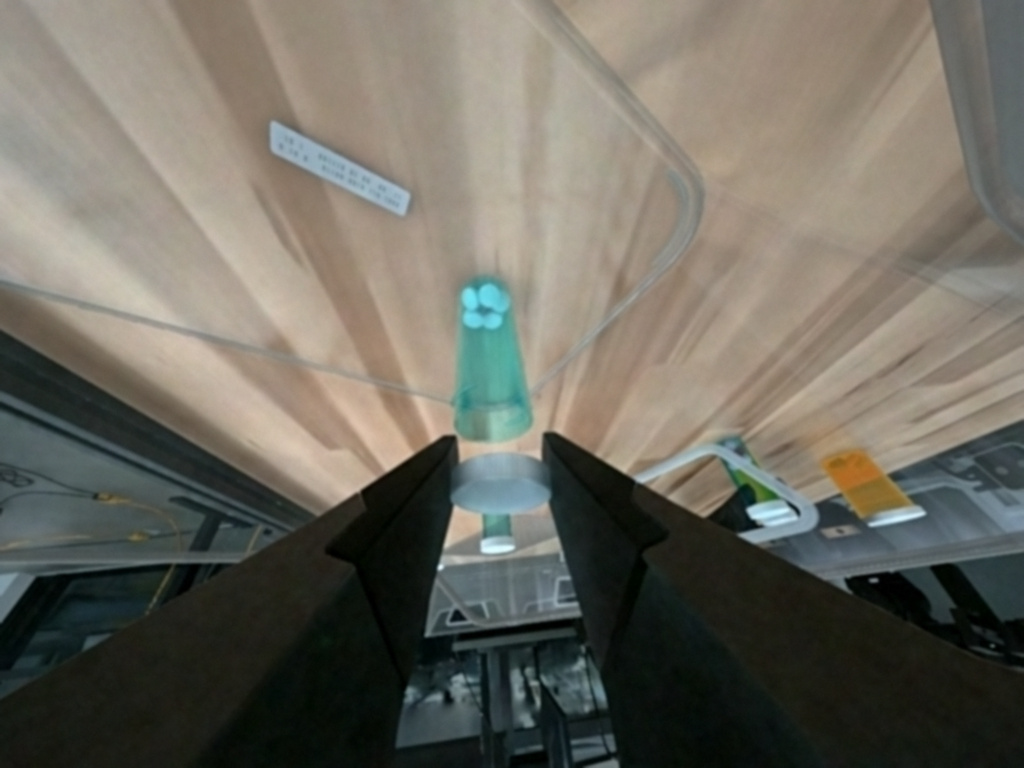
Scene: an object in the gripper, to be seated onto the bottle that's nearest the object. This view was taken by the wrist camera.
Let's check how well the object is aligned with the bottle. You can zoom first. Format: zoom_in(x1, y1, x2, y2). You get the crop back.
zoom_in(410, 360, 560, 510)
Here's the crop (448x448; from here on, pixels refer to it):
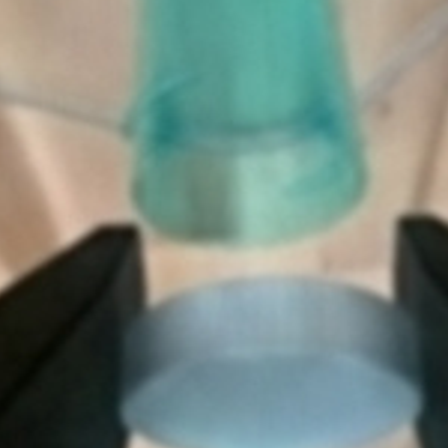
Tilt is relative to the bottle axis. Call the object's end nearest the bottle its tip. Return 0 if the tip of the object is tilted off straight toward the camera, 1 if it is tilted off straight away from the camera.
1
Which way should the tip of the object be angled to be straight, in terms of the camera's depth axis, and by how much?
Toward the camera, 2°
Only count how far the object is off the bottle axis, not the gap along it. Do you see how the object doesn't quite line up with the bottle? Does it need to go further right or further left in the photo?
It needs to go further left.
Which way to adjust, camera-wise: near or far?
Near.
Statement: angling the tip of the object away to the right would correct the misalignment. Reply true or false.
false
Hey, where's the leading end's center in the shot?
(271, 342)
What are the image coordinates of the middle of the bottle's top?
(251, 193)
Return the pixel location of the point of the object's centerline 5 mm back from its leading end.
(272, 397)
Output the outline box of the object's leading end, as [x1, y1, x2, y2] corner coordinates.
[124, 273, 415, 396]
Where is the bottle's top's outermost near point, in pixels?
(245, 124)
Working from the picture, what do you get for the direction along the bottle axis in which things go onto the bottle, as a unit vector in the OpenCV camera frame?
[-0.10, -0.77, 0.62]
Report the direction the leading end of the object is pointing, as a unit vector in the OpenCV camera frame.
[-0.04, -0.76, 0.65]
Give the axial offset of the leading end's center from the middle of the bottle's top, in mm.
12.9 mm
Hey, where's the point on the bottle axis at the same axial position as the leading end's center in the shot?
(260, 321)
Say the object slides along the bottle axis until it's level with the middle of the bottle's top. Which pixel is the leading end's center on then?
(261, 218)
